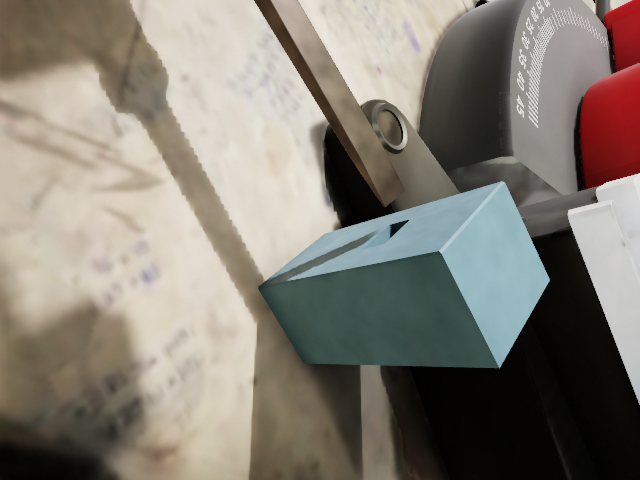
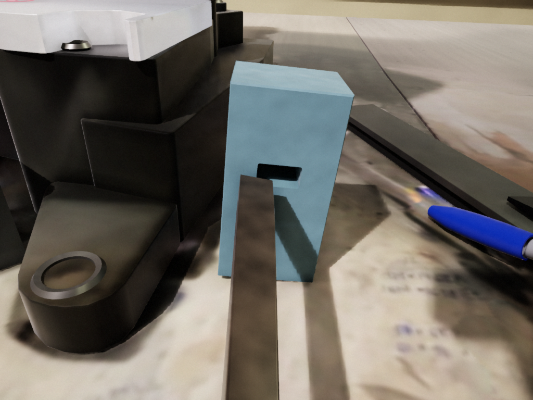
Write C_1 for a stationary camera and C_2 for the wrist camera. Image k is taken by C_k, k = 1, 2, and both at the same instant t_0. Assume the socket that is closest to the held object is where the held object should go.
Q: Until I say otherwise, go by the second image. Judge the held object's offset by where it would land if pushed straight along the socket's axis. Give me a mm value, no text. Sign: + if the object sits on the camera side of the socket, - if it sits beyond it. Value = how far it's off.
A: 3.2
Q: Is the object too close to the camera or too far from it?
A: Too close
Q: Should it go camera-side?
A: No.
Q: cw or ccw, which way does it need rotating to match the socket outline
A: ccw
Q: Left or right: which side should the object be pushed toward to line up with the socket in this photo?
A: right
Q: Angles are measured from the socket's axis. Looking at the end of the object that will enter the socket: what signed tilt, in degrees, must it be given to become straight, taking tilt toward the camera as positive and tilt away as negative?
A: -5°
